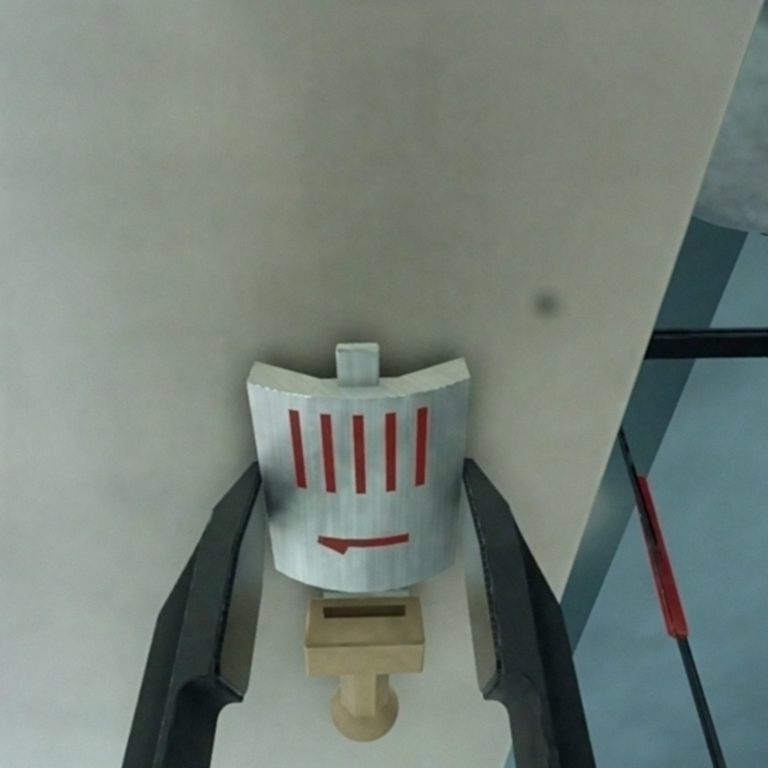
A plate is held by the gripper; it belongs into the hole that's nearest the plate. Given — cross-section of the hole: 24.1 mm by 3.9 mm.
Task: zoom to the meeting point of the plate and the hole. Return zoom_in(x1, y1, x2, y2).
zoom_in(170, 300, 570, 700)
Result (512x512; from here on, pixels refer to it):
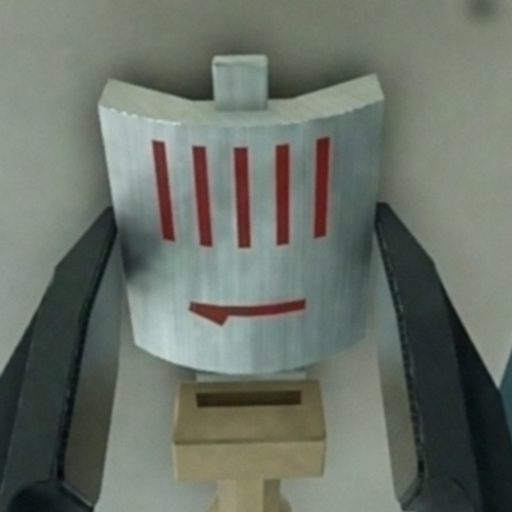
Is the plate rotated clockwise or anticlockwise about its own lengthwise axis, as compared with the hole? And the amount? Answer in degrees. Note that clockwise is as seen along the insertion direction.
Clockwise, 1.1 degrees
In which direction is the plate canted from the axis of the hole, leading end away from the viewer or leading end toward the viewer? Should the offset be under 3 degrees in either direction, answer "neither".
neither
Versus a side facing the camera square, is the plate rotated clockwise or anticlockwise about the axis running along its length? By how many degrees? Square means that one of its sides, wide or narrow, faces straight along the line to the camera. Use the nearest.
Clockwise, 1.9 degrees
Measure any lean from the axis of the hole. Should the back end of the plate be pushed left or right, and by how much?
Right, 1.6°
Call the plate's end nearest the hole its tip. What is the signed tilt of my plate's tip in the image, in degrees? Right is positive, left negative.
1.6°
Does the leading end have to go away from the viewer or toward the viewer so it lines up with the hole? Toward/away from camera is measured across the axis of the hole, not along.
Away
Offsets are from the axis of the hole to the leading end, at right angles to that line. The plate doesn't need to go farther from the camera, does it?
Yes, it does.
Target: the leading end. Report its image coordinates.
(251, 374)
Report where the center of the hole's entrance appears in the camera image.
(249, 398)
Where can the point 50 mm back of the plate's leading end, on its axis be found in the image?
(244, 193)
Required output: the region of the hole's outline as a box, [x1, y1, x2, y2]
[196, 390, 301, 407]
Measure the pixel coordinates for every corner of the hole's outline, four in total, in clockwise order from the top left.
(197, 392), (300, 390), (301, 404), (196, 407)
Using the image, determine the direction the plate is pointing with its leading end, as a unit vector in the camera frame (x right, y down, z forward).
[0.01, 0.87, 0.50]
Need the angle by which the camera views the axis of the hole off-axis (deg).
38.4 degrees
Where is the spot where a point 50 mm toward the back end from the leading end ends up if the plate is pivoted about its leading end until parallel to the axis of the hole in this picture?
(252, 189)
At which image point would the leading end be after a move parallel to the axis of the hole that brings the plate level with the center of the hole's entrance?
(251, 405)
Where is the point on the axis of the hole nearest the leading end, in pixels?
(249, 367)
